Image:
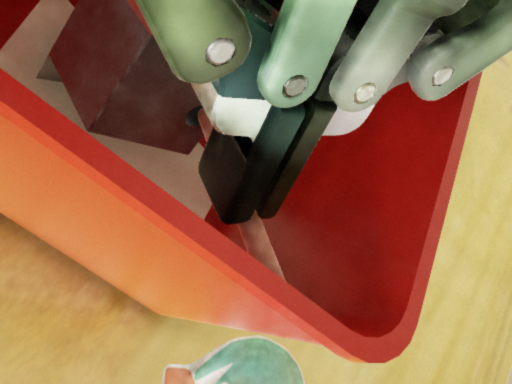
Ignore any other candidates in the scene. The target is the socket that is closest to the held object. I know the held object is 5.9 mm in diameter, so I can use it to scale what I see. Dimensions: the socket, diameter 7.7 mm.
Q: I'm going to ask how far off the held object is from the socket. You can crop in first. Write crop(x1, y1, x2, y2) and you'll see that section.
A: crop(140, 60, 240, 160)
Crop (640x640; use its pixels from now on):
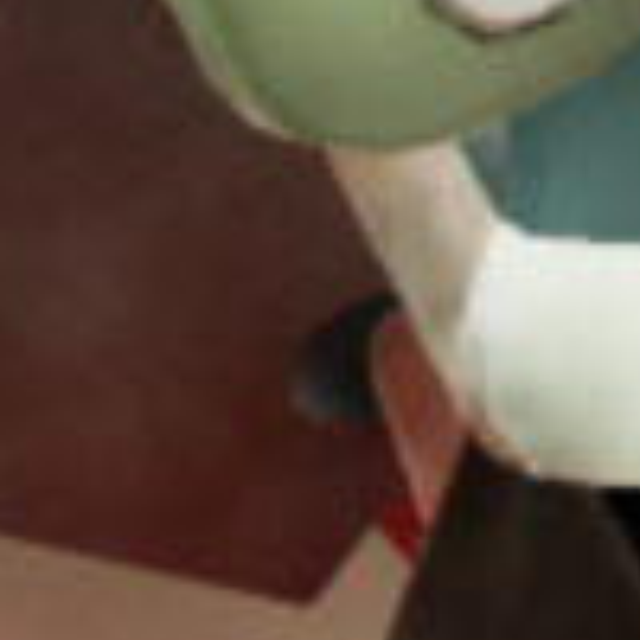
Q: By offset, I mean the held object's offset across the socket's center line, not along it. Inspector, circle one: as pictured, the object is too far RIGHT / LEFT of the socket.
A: Right
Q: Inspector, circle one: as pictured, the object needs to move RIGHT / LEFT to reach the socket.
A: Left
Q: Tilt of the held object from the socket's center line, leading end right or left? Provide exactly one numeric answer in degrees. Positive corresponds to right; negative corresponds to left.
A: 11
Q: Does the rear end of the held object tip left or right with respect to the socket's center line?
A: Left
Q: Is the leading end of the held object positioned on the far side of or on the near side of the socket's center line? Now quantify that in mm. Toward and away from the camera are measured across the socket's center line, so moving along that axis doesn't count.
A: Near side, 2.7 mm
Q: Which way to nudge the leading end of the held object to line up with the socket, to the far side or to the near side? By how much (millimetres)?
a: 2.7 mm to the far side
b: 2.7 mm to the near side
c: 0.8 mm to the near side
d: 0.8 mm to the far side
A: a
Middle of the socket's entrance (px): (369, 360)
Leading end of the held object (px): (422, 322)
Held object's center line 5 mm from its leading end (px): (454, 404)
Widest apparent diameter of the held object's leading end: 130 px
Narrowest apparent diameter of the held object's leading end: 84 px
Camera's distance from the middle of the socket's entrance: 15.6 cm
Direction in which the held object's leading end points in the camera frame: [-0.33, -0.81, 0.49]
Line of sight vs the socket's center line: 49°
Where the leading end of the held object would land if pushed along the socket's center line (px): (400, 291)
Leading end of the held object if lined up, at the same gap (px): (390, 391)
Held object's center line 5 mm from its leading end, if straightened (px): (472, 393)
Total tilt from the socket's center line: 11°
